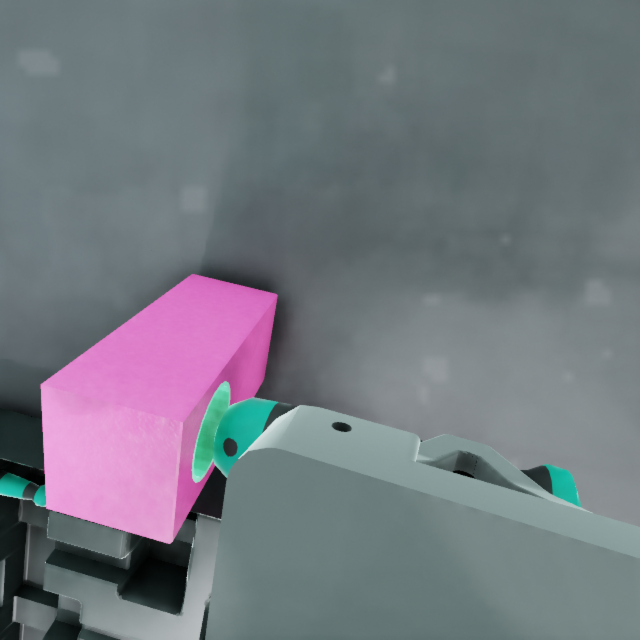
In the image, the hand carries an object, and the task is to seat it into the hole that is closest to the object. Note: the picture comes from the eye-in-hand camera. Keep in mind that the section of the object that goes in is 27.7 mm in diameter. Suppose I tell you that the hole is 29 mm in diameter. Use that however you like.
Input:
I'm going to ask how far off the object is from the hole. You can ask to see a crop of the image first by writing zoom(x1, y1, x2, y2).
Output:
zoom(140, 340, 310, 510)
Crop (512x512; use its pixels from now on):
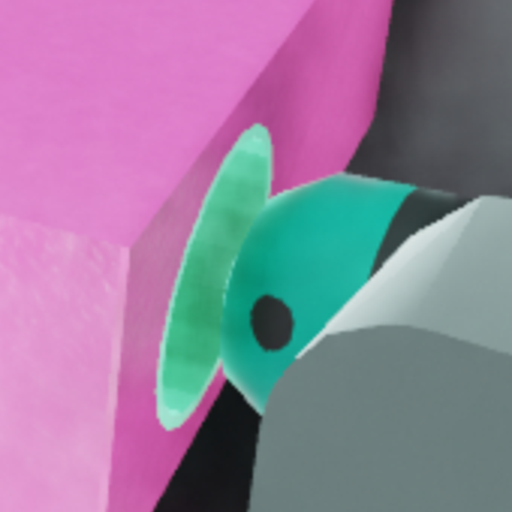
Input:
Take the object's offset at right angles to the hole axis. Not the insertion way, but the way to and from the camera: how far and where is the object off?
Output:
3 mm too far from the camera
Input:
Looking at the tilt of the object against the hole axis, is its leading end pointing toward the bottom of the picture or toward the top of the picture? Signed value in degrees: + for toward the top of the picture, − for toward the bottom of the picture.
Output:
-1
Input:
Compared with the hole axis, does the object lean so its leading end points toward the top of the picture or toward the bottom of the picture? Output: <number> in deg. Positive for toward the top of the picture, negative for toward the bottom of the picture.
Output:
-1
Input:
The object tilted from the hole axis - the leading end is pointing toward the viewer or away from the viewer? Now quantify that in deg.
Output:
Away, 6°
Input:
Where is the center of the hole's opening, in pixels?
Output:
(218, 274)
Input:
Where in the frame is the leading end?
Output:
(242, 281)
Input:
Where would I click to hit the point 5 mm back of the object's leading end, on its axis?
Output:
(286, 292)
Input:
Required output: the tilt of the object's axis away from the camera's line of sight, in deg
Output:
72°
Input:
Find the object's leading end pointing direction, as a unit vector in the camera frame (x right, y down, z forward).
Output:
[-0.97, -0.19, 0.18]
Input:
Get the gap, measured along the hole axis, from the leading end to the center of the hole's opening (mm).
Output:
2 mm
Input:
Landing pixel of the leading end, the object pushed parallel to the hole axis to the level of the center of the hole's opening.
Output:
(223, 276)
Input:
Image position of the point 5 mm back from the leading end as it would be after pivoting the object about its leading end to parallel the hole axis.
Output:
(287, 293)
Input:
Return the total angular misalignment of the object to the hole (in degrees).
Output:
6°
